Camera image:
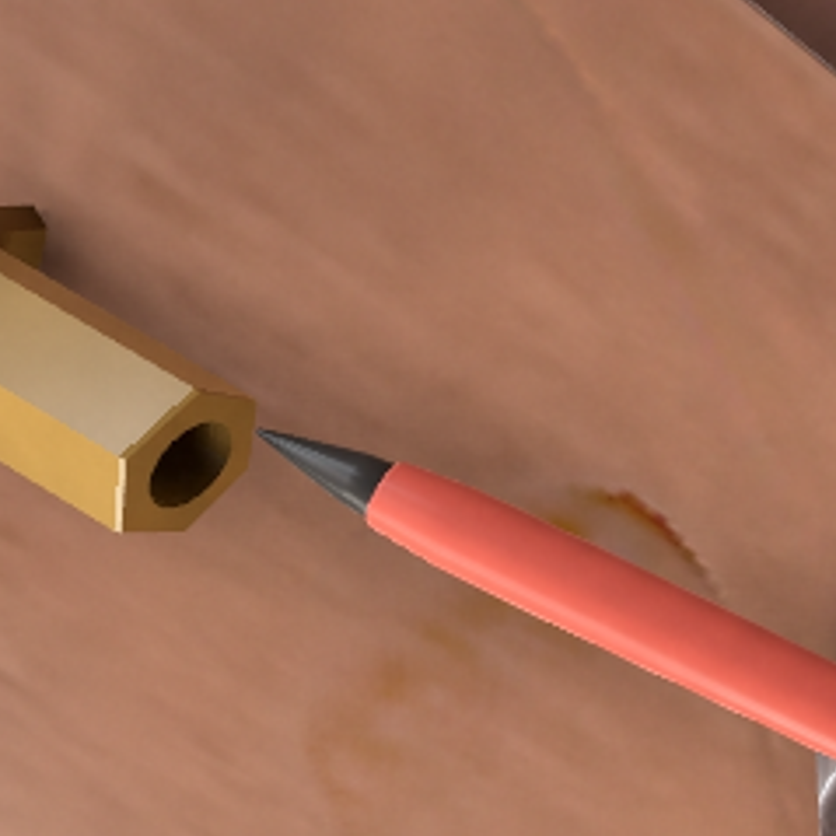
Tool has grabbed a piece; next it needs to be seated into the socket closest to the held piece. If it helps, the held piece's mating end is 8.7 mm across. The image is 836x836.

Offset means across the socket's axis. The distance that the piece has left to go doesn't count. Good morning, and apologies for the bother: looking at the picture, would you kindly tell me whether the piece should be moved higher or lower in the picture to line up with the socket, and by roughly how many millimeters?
Lower, by 6 mm
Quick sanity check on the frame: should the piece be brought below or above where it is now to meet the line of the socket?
Below
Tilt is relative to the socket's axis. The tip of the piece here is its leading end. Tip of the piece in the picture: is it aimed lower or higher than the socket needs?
lower
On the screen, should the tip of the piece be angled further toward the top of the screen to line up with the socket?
Yes
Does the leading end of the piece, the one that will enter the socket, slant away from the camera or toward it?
toward
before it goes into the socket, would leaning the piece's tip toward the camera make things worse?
yes
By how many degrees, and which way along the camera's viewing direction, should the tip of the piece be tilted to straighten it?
11° away from the camera
